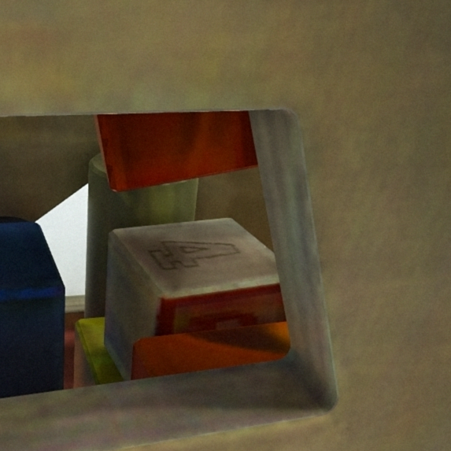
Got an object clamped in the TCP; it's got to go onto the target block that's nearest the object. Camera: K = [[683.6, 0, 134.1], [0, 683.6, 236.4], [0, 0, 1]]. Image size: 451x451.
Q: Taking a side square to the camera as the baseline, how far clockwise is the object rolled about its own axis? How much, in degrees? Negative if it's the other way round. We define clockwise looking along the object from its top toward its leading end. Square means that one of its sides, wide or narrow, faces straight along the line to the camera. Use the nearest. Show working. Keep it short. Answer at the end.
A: Across its leading end, its midline runs from (103, 165) to (256, 138)
Square to the camera, that would run from (103, 162) to (258, 141)
So it's rolled about 8° counterclockwise
So: -8

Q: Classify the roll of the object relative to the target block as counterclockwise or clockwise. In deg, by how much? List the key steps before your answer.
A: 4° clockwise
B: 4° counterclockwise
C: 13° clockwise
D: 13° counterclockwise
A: Across its leading end, its midline runs from (103, 165) to (256, 138)
Matched to the target block, that would run from (107, 171) to (249, 133)
So it's rolled about 13° clockwise
So: C

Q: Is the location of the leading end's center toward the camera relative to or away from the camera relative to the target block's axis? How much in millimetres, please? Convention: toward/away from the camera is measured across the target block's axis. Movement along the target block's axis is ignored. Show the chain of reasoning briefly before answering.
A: Leading end at (180, 151), target block at (175, 253)
Gap along the axis ≈ 19.7 mm
Pushed straight on, it lands at (172, 247)
Its miss has a component of 6.2 px away from the camera
Scale that way ≈ 2.17 px/mm
Offset = 6.2 / 2.17 = 2.9 mm
So: away, 2.9 mm

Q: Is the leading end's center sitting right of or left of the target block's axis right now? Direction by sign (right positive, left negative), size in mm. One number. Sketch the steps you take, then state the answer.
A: Leading end at (180, 151), target block at (175, 253)
Gap along the axis ≈ 19.7 mm
Pushed straight on, it lands at (172, 247)
Its miss has a component of 3.4 px left
Scale that way ≈ 5.1 px/mm
Offset = 3.4 / 5.1 = 0.7 mm
So: -0.7

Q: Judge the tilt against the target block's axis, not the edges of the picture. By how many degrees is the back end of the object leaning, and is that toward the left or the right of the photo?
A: 11°, toward the left.

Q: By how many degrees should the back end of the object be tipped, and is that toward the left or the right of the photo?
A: 11°, toward the right.

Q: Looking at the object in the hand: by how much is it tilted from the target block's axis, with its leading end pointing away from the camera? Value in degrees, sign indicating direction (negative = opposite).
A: 4

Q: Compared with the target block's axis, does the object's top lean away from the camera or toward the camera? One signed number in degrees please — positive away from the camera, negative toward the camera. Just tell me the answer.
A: -4
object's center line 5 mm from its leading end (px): (177, 126)
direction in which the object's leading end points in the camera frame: [0.14, 0.88, 0.45]
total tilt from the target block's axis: 12°
